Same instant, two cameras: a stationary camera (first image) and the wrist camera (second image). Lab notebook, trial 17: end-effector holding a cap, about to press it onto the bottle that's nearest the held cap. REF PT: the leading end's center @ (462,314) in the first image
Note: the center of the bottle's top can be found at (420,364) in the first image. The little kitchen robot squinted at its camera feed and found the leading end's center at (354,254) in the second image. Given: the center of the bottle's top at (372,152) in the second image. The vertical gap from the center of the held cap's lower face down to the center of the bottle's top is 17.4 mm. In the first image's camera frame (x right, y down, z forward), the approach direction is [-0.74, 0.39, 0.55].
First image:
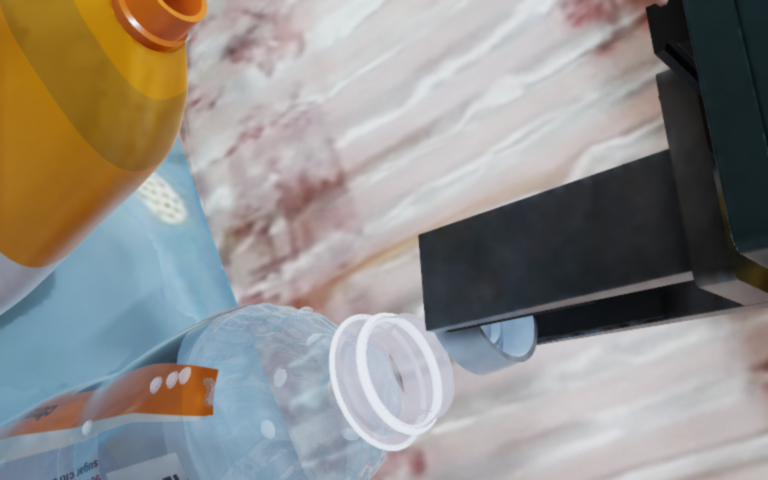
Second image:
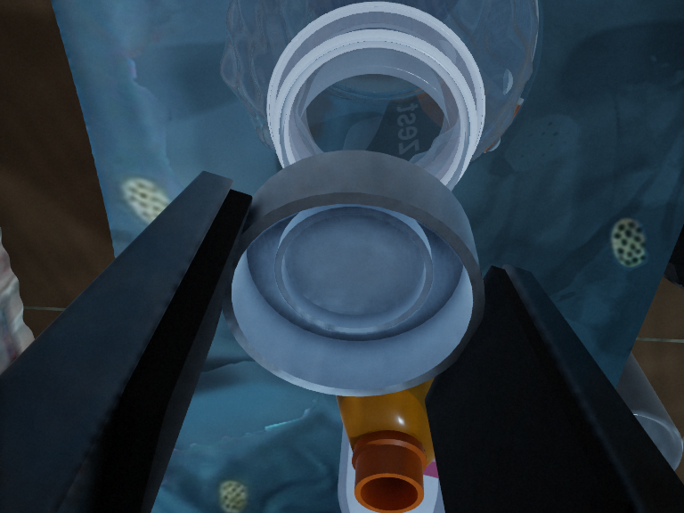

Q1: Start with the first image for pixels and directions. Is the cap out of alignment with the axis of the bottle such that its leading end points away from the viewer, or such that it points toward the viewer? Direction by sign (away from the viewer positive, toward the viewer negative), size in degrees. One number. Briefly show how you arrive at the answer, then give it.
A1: If it were straight, the cap would be seen about 60° from end-on
It's seen about 59° from end-on
Its back end leans 60 - 59 = 1° toward the viewer, so its leading end points away from the viewer
Final answer: 1
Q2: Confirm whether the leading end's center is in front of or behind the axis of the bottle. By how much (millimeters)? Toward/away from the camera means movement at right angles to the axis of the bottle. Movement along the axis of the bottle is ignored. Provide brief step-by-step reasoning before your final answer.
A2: The first image: leading end at (462,314), bottle at (420,364)
The second image: leading end at (354,254), bottle at (372,152)
Let g be the gap along the axis, d the offset away from the first image's camera, and s the offset downward in the first image
s ≈ -8.1 mm
In the first image it looks 15.3 mm out along the axis: 0.82 g + 0.57 d + 0.01 s = 15.3
In the second image it looks -1.8 mm across the axis (right is positive): -1.0 d - 0.02 s = -1.8
Solving: g = 17.4 mm, d = 2.0 mm
Final answer: Behind, 2.0 mm
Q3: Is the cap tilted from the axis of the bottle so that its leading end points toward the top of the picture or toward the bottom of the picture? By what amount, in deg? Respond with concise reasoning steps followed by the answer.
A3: Leading end at (462,314)
10 mm back along its center line: (492,301)
If it were straight, that would be at (493,301)
The difference has a component of 0.2 px toward the top of the picture
At about 3.9 px/mm, that's 0.2 / 3.9 = 0.1 mm
Its back end leans asin(0.1 / 10) = 1° that way, so its leading end points toward the bottom of the picture
Final answer: Down, 1 degree
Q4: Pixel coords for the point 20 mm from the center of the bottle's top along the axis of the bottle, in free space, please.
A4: (479,341)
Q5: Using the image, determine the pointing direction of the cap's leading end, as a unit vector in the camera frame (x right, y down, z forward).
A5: [-0.73, 0.40, 0.55]
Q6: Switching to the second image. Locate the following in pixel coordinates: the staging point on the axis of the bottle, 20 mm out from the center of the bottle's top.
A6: (368,216)
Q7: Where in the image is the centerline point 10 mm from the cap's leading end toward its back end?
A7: (351,297)
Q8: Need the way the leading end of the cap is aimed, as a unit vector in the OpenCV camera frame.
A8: [0.06, -0.58, 0.81]
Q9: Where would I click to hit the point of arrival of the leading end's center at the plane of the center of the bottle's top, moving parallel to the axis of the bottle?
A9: (359,195)
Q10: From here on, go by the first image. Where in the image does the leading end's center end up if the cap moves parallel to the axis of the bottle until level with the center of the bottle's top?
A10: (412,335)
